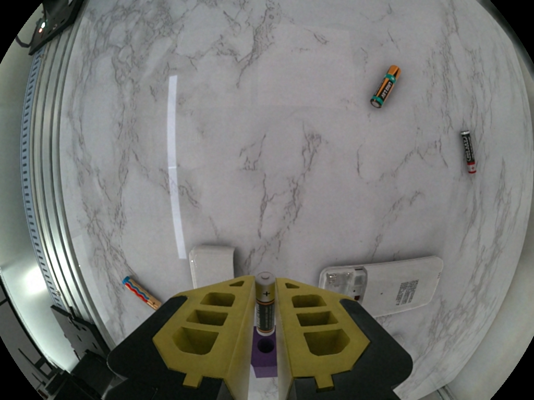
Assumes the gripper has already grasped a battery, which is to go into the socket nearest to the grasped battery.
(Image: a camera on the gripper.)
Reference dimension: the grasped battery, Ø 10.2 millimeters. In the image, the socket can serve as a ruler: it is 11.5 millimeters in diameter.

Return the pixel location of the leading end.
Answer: (265, 329)
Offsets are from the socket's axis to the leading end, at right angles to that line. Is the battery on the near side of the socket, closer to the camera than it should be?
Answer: No
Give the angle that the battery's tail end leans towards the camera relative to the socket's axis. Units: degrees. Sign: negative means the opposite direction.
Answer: -10.8
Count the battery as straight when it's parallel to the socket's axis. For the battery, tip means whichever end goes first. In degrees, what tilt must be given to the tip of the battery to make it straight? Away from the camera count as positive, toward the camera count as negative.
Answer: +10.8°
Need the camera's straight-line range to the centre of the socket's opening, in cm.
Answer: 14.7 cm
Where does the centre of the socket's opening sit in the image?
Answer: (265, 345)
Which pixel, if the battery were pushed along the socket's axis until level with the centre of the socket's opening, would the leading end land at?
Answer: (265, 340)
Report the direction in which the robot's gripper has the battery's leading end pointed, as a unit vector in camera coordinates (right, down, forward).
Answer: [0.00, 0.93, 0.36]
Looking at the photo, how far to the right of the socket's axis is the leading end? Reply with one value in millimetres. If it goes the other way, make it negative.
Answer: 0
